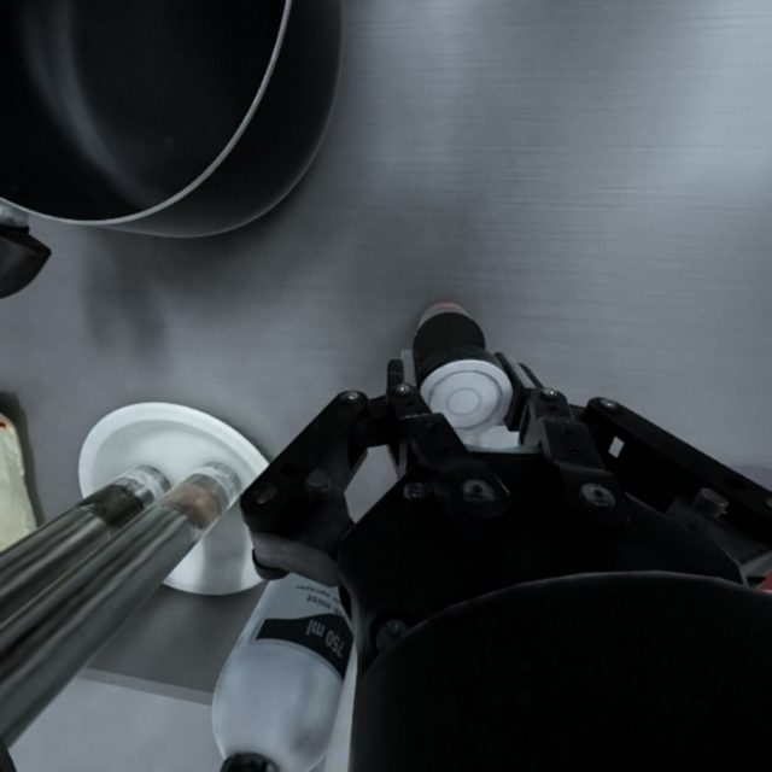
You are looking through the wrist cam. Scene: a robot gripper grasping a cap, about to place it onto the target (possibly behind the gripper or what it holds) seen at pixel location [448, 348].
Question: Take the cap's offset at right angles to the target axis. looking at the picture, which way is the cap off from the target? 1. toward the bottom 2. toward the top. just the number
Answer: 1

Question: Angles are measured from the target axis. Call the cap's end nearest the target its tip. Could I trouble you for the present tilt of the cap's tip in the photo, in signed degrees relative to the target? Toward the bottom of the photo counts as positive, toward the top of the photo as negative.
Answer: -17°

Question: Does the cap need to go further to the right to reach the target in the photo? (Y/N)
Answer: N

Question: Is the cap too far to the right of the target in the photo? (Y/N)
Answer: Y

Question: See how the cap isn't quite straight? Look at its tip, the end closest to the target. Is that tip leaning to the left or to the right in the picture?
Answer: Left
